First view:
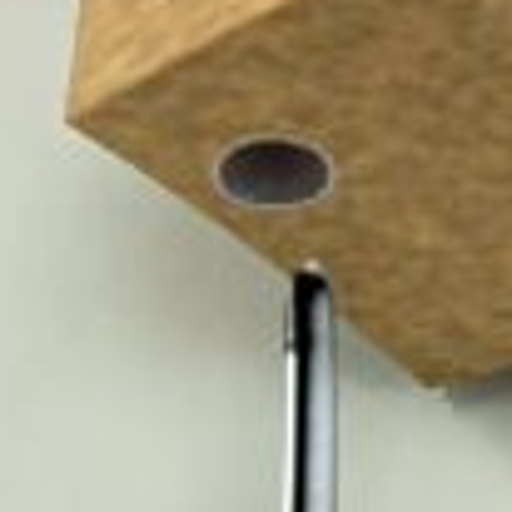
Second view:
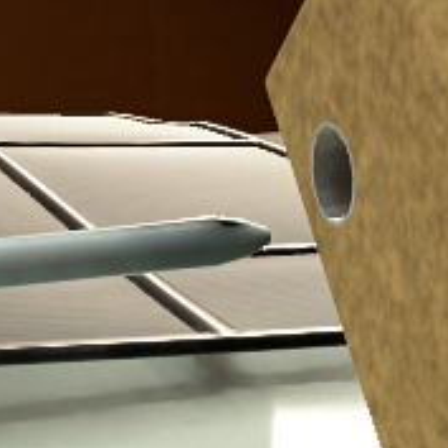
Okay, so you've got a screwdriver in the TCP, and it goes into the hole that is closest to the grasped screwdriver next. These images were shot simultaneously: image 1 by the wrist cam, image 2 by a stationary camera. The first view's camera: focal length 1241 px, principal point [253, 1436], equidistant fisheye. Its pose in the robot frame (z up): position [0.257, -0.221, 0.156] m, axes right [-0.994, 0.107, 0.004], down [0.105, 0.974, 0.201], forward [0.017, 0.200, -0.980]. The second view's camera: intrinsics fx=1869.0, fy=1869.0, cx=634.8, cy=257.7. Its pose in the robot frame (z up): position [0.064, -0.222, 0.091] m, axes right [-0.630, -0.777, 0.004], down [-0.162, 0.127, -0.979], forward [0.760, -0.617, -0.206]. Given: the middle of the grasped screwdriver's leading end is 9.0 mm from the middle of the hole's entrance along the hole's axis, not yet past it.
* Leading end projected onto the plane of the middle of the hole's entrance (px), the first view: [308, 207]
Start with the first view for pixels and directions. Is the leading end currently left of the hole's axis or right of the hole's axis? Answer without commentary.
Right
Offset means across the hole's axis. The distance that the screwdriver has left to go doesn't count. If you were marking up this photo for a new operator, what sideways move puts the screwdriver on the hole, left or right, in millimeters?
Left, 3.3 mm
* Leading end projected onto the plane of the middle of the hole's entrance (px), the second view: [346, 227]
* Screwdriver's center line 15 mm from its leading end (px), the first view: [306, 367]
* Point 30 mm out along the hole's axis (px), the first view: [275, 381]
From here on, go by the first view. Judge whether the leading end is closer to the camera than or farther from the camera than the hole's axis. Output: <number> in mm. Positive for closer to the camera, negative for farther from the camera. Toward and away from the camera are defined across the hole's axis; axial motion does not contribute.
-5.6
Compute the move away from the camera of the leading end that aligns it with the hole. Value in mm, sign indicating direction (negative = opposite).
-5.6
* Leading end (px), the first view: [309, 263]
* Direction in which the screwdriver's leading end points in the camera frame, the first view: [0.03, -0.98, -0.19]
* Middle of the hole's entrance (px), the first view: [274, 173]
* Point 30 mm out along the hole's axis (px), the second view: [59, 198]
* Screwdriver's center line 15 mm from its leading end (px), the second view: [130, 249]
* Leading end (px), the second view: [269, 236]
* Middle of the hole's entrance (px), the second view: [332, 174]
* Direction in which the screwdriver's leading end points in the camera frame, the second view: [0.86, -0.10, 0.51]
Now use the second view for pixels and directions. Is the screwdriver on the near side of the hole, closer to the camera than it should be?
Yes
